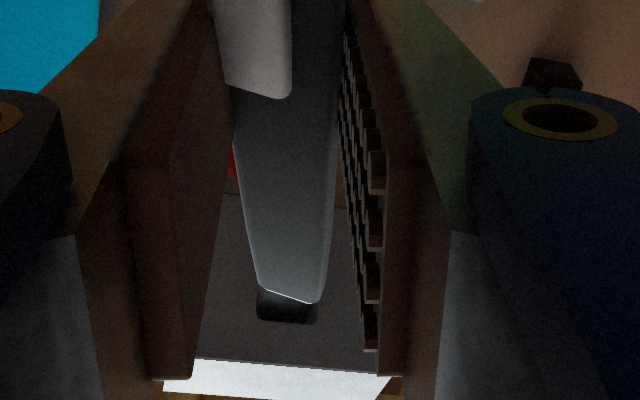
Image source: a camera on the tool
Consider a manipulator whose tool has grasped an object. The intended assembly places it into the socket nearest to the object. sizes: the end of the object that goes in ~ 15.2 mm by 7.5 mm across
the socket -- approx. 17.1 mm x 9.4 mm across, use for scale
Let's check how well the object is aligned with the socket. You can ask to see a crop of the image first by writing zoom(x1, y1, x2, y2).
zoom(110, 30, 480, 400)
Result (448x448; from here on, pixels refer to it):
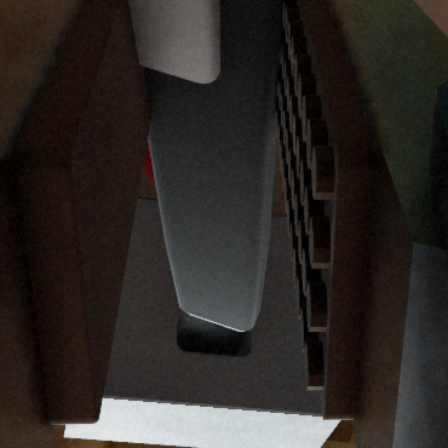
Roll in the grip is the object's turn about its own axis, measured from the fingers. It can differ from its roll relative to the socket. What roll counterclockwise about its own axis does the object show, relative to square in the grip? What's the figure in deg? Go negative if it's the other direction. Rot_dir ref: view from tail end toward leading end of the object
-20
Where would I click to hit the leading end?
[220, 309]
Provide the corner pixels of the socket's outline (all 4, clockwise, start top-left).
[177, 313], [251, 321], [251, 357], [176, 350]
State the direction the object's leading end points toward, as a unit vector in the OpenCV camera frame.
[-0.02, 0.40, 0.92]
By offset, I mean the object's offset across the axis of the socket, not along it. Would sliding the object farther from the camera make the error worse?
No
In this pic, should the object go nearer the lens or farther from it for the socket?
Farther
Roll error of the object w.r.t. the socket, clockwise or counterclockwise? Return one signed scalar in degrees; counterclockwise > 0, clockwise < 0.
-18
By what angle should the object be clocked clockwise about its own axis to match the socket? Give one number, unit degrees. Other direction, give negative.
-18
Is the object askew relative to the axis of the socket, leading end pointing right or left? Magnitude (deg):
Right, 7°
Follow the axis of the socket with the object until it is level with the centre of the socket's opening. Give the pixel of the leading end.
[191, 379]
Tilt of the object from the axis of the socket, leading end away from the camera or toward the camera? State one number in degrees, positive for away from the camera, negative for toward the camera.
17
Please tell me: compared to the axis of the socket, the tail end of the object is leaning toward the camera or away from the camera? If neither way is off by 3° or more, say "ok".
Toward
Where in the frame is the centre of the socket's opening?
[214, 335]
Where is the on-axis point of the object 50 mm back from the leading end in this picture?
[215, 206]
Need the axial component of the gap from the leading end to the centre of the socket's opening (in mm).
30 mm
